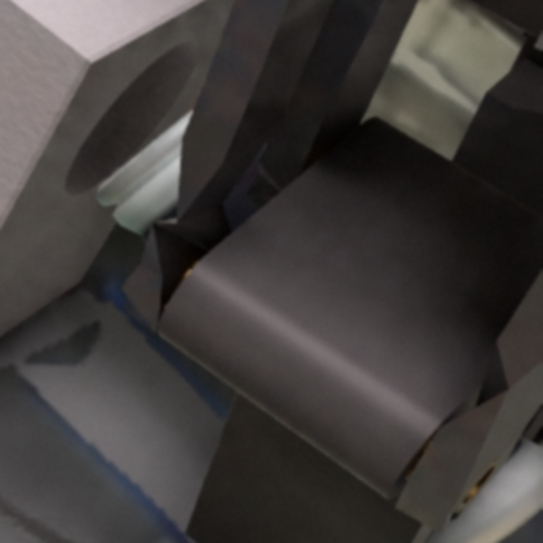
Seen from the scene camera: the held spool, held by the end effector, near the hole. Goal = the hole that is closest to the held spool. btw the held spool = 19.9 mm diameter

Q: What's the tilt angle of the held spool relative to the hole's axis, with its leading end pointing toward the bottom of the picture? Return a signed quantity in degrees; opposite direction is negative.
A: -10.5
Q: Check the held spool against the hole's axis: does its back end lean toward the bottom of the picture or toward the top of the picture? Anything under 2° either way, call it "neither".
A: down
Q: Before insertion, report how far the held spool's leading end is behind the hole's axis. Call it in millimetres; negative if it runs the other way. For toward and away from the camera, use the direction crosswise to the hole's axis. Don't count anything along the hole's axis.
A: 0
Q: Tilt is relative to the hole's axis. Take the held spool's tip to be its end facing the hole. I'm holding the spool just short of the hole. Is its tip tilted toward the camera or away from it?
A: Toward the camera.
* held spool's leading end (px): (158, 139)
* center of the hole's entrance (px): (132, 120)
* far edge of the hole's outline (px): (150, 134)
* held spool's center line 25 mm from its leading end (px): (299, 299)
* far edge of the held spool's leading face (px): (163, 139)
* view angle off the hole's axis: 75.7°
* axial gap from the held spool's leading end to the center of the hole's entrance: 4 mm
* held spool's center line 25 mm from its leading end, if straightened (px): (328, 271)
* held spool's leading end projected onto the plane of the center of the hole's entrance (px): (132, 119)
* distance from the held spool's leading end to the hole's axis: 0 mm
